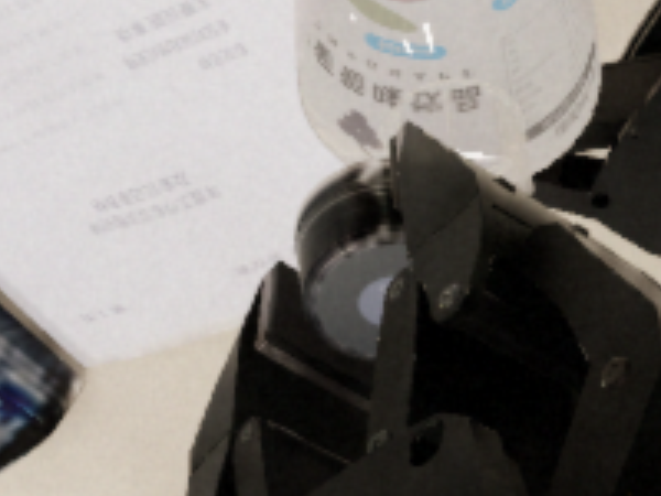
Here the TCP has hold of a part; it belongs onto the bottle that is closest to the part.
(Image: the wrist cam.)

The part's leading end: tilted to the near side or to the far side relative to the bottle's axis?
far side
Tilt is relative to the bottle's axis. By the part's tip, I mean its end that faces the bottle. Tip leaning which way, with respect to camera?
Away from the camera.
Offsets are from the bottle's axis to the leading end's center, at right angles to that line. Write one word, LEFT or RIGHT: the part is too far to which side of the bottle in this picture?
LEFT
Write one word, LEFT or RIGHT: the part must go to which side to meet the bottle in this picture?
RIGHT
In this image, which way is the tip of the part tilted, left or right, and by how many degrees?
Left, 4 degrees
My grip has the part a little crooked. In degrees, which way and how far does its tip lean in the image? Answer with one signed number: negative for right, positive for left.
4°
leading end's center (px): (383, 228)
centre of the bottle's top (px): (462, 201)
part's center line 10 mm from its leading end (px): (388, 263)
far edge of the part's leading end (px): (389, 293)
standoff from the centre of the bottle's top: 6 mm
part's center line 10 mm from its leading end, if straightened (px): (384, 268)
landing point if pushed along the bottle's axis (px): (383, 204)
